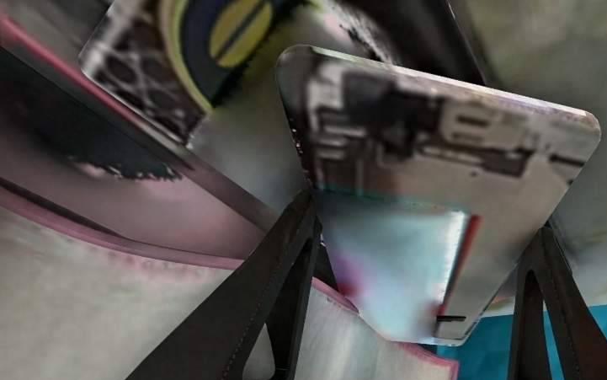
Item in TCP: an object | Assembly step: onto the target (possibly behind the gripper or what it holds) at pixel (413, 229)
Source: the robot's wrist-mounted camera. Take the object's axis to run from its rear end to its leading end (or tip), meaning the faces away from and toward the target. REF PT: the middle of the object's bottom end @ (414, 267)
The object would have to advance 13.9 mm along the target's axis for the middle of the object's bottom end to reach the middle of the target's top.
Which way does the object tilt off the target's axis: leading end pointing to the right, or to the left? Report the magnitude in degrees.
right, 0.5°
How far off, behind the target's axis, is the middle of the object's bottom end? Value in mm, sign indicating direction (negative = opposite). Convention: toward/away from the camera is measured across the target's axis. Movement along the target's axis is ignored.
+7.8
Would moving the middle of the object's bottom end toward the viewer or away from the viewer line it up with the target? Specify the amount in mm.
toward, 7.8 mm
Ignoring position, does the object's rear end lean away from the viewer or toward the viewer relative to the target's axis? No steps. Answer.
toward
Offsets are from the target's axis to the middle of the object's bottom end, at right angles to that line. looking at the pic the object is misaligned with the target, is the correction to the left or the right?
to the left
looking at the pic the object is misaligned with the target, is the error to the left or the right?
to the right
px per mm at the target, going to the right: 2.3
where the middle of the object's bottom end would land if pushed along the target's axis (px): (416, 240)
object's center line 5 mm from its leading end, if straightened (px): (414, 277)
